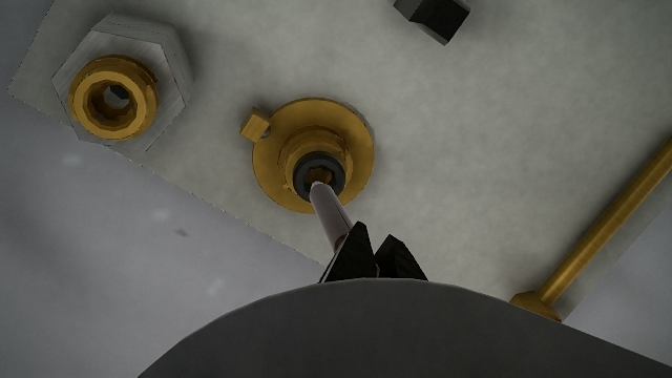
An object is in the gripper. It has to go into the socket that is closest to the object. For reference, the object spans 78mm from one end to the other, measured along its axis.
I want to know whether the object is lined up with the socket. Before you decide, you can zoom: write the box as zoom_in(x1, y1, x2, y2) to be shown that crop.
zoom_in(260, 120, 370, 230)
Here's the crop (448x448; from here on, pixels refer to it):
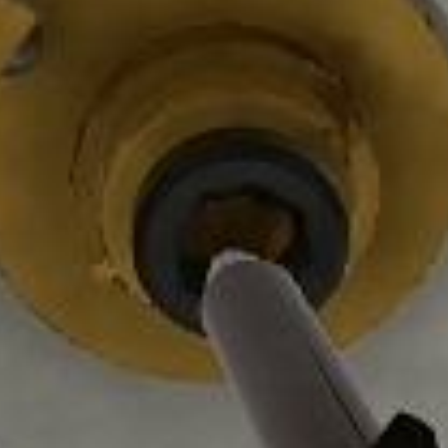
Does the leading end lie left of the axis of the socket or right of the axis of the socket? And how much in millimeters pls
left, 1 mm
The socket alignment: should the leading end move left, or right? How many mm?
right, 1 mm
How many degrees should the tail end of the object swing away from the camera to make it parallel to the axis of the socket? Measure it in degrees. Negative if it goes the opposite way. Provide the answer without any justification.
6.9
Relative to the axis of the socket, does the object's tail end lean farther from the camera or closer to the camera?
closer
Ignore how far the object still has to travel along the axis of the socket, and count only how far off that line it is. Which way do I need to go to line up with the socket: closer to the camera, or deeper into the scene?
Deeper into the scene.
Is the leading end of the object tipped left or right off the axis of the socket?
left
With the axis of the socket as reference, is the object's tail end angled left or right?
right
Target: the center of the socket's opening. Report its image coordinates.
(241, 248)
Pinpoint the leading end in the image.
(231, 269)
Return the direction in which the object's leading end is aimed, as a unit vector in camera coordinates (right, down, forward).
[-0.16, -0.27, 0.95]
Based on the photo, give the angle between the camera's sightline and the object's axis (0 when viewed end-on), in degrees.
17.3°
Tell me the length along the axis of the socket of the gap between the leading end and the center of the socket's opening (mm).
6 mm
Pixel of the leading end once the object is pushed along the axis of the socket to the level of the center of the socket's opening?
(226, 238)
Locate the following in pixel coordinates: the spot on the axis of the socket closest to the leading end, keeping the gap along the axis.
(247, 279)
